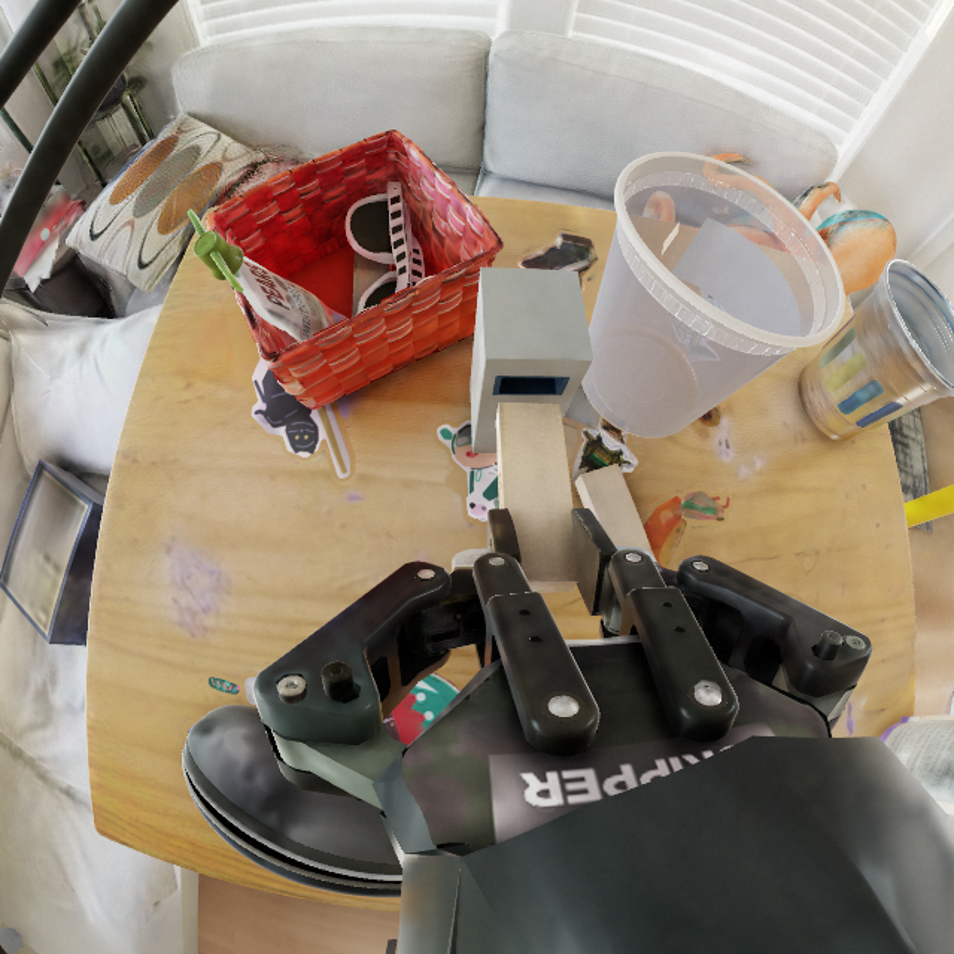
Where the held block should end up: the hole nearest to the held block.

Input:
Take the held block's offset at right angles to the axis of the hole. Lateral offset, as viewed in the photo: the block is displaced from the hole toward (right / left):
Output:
Left

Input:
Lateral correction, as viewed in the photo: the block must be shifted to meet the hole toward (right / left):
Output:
Right

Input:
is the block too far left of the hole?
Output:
yes

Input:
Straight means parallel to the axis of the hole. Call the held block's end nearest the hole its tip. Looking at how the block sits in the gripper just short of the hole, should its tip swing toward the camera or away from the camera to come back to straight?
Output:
Its tip should swing 12.7° toward the camera.

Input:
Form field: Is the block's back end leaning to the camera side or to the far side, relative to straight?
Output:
The back end leans 12.7° to the camera side.
